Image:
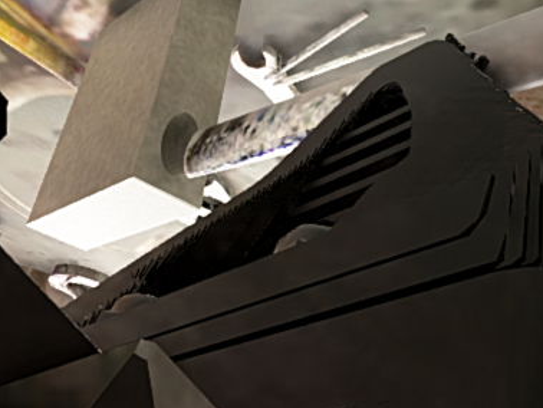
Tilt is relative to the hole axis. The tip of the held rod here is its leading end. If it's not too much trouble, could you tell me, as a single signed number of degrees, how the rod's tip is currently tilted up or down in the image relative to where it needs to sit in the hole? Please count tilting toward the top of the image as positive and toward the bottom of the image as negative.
+3°
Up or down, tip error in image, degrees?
Up 3°
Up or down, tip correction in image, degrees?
Down 3°
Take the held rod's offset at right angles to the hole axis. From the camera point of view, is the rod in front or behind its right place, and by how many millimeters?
Behind, 1.9 mm
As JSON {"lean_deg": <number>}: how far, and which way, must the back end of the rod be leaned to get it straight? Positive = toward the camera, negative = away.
{"lean_deg": -6}
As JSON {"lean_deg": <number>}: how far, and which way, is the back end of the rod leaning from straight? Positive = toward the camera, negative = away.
{"lean_deg": 6}
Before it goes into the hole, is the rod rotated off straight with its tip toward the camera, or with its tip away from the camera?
It's rotated with its tip away from the camera.
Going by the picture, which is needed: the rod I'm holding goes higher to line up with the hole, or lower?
higher
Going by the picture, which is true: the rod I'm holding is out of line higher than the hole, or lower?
lower
